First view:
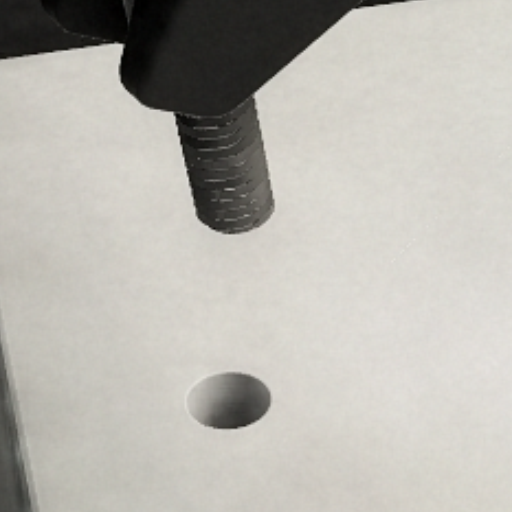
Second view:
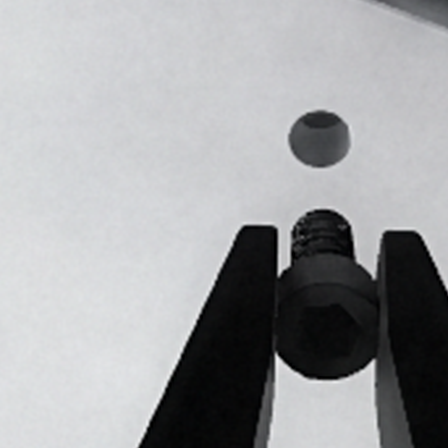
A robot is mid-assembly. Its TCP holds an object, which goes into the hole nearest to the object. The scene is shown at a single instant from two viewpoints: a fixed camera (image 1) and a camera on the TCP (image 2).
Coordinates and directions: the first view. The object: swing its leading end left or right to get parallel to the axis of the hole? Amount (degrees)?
Left, 7°
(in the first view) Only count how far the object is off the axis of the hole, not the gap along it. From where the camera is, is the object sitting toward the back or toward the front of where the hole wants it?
back
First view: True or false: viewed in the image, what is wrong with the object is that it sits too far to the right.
True
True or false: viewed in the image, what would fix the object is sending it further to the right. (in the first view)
False
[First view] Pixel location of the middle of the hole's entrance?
(228, 399)
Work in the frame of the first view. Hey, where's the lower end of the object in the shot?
(235, 210)
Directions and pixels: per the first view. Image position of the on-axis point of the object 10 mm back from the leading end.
(219, 132)
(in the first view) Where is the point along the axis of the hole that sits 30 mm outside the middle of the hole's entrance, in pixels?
(214, 175)
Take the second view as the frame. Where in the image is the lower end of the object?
(321, 235)
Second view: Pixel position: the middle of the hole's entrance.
(320, 139)
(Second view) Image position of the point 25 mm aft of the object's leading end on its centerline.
(326, 319)
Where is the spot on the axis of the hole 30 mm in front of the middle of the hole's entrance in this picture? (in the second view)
(321, 240)
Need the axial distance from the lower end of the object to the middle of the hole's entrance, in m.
0.0246 m
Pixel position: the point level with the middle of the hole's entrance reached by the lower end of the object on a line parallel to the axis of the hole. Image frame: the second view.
(320, 154)
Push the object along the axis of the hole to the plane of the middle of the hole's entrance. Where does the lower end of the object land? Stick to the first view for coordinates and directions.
(245, 390)
